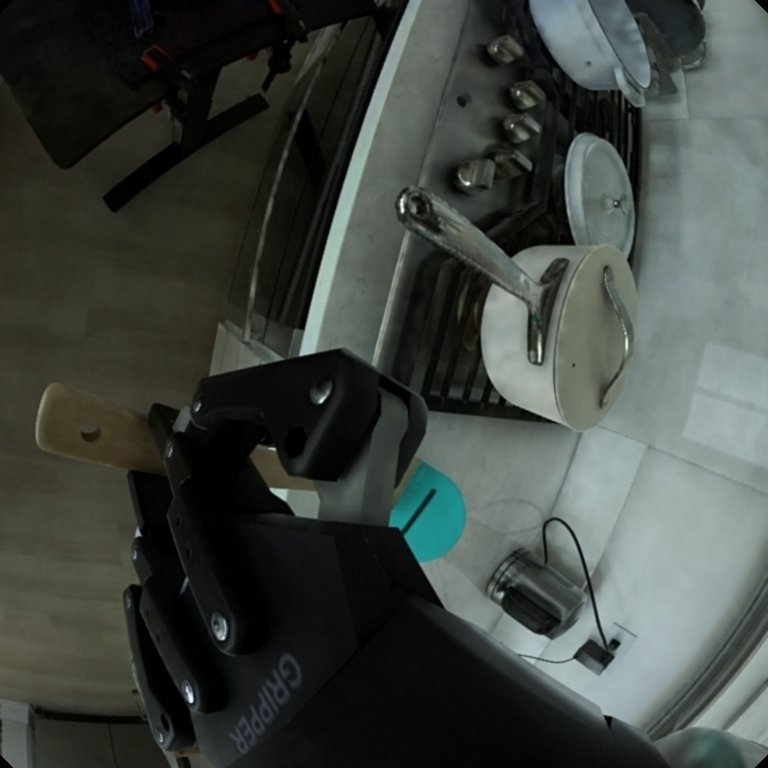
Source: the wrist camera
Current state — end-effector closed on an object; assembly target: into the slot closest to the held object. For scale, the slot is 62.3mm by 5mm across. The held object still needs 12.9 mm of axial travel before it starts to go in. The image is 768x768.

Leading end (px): x=406, y=485
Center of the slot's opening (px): x=415, y=515
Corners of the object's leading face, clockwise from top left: x=419, y=460, x=421, y=461, x=393, y=510, x=391, y=508
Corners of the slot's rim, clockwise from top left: x=432, y=487, x=436, y=490, x=399, y=541, x=394, y=538
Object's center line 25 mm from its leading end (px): x=394, y=484
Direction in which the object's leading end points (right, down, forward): [0.46, 0.28, 0.84]
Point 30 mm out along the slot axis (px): x=411, y=516
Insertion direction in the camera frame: [0.22, 0.29, 0.93]
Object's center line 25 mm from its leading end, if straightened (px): x=401, y=484
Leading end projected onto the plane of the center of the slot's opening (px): x=408, y=485
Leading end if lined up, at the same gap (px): x=414, y=515

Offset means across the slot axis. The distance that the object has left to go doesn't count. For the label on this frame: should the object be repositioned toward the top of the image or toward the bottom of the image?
Bottom

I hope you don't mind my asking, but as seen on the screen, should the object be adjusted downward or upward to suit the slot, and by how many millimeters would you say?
Downward, 28.8 mm

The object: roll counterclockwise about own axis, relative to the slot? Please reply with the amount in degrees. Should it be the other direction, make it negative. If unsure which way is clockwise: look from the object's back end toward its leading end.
3.8

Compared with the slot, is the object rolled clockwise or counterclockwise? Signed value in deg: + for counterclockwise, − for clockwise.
3.8

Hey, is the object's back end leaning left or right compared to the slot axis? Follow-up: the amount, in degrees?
14.7° left

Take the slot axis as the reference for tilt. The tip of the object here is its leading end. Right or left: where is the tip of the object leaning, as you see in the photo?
right

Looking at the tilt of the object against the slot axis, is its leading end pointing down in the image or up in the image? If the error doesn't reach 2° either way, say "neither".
neither

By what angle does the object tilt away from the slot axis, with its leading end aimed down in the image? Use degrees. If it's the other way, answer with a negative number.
1.1

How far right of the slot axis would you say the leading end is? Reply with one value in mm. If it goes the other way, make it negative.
-7.1

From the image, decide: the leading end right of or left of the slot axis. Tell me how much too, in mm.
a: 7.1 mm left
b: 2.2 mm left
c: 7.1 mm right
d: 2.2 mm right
a
